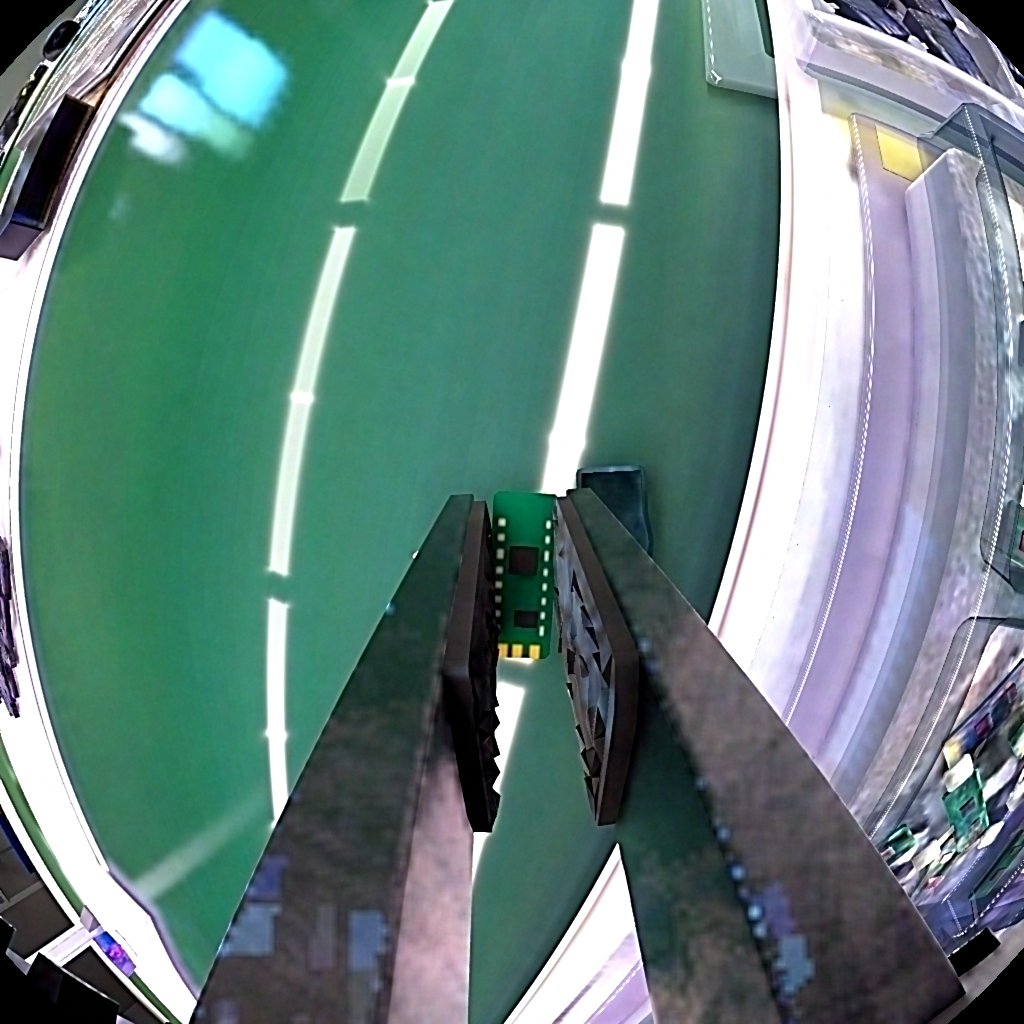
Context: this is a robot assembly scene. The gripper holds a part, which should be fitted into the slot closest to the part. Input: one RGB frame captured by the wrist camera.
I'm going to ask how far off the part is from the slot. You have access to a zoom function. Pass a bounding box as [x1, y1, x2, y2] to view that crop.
[430, 420, 740, 730]
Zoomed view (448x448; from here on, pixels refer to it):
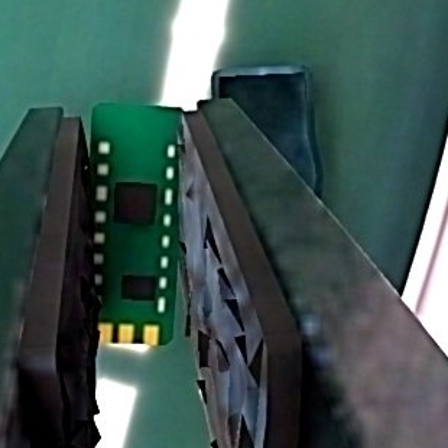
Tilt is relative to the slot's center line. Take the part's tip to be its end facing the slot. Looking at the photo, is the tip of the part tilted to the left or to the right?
To the left.
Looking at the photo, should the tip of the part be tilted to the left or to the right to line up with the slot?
To the right.
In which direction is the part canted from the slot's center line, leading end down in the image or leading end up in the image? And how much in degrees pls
3.2° down
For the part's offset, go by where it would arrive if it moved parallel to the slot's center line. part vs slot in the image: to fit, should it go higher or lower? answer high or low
high
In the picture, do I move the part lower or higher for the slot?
Move it higher in the picture.
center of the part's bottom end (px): (133, 226)
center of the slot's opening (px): (266, 178)
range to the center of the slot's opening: 10.0 cm
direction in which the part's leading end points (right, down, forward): [0.00, -0.03, 1.00]
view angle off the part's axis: 10.0°
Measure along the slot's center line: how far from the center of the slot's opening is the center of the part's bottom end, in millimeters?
Can't tell exactly from nearly end-on: about 21 to 32 mm. A side view would settle it.
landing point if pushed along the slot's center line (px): (168, 191)
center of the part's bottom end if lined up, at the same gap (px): (259, 211)
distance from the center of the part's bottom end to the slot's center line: 15 mm
